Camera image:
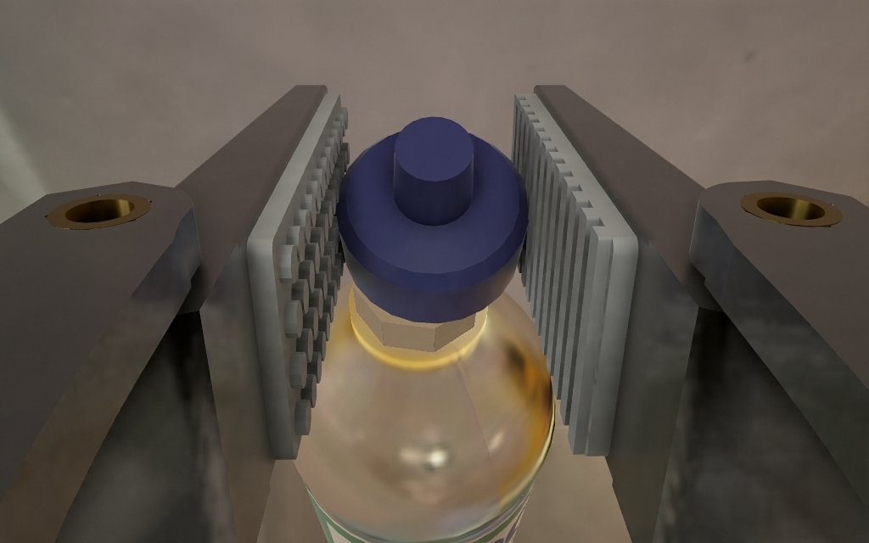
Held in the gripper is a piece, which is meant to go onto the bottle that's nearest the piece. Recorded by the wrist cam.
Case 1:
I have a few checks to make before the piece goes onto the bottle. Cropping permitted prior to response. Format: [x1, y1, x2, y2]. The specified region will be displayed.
[280, 0, 660, 380]
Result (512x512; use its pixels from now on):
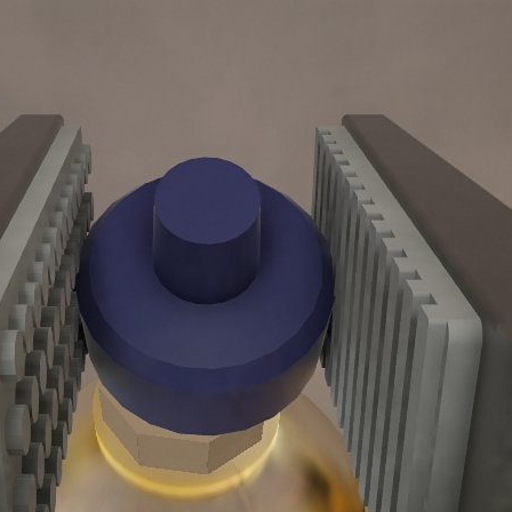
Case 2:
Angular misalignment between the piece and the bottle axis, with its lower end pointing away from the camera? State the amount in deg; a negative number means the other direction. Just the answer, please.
+10
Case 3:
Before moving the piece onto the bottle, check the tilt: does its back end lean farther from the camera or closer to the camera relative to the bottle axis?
closer
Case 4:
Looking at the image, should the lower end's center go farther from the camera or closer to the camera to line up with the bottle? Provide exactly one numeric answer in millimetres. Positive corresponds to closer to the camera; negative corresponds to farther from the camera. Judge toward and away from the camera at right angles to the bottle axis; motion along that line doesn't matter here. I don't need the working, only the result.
+0.2
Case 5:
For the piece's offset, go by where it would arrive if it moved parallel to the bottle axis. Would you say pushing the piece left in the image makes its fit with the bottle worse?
No
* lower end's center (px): [204, 325]
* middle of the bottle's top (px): [187, 368]
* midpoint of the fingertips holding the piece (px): [203, 228]
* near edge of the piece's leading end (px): [205, 436]
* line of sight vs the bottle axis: 36°
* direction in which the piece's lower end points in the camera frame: [-0.01, 0.45, 0.90]
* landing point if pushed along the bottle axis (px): [204, 366]
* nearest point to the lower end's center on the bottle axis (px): [186, 327]
